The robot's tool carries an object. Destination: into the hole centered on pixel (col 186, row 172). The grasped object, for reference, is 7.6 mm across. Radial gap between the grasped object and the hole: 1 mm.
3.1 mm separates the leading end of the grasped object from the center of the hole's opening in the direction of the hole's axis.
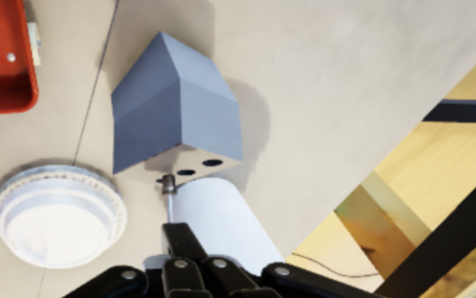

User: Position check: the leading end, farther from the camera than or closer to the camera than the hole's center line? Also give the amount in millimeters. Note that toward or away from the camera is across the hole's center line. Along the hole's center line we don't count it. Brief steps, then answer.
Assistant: Leading end at (168, 176), hole at (186, 172)
Gap along the axis ≈ 3.1 mm
Pushed straight in, it lands at (168, 170)
Its miss has a component of 2.4 px closer to the camera
Scale that way ≈ 0.65 px/mm
Offset = 2.4 / 0.65 = 3.7 mm
Answer: 3.7 mm closer
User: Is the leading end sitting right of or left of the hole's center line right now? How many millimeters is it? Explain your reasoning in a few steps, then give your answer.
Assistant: Leading end at (168, 176), hole at (186, 172)
Gap along the axis ≈ 3.1 mm
Pushed straight in, it lands at (168, 170)
Its miss has a component of 17.6 px left
Scale that way ≈ 2.04 px/mm
Offset = 17.6 / 2.04 = 8.6 mm
Answer: 8.6 mm left
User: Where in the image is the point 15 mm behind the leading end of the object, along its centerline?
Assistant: (170, 205)
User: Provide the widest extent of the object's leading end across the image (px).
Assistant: 13
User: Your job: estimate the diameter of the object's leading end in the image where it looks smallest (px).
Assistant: 5
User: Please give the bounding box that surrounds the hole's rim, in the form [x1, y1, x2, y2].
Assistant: [176, 169, 195, 175]
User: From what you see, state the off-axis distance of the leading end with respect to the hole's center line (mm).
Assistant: 9.4
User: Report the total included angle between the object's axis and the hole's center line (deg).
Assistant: 4
